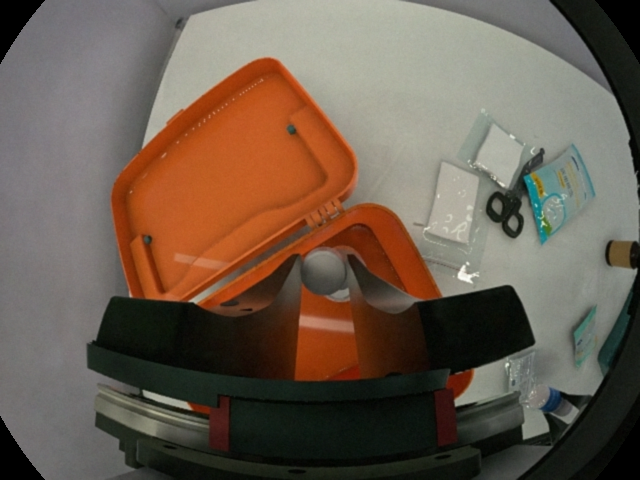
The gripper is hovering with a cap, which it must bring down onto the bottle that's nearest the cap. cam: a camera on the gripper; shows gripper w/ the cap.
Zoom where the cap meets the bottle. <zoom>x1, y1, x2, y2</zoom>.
<zoom>260, 200, 390, 330</zoom>
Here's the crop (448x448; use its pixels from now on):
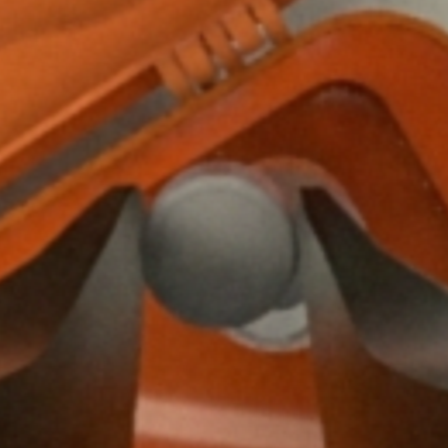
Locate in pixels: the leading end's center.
(221, 234)
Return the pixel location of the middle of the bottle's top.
(273, 291)
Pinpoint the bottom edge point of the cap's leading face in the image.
(220, 305)
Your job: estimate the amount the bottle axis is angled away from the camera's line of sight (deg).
12
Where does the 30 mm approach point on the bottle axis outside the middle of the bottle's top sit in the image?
(267, 326)
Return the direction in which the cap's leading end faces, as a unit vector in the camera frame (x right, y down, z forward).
[0.05, -0.06, 1.00]
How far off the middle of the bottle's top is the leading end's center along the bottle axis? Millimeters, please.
Hard to tell from nearly end-on: roughly 0 to 12 mm. A side view would settle it.
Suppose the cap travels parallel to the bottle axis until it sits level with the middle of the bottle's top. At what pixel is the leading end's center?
(224, 229)
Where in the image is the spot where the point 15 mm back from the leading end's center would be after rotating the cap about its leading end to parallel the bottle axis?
(213, 245)
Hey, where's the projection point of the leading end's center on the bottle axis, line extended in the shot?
(272, 298)
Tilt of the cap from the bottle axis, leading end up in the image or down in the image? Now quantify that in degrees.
2 deg up
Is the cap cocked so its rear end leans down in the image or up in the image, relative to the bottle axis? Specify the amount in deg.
2 deg down
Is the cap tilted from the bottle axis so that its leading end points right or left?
left
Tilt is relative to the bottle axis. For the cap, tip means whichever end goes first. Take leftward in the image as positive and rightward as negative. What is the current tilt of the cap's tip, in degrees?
4°
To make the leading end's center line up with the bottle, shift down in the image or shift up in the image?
down
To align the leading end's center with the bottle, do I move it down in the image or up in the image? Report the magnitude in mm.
12.3 mm down
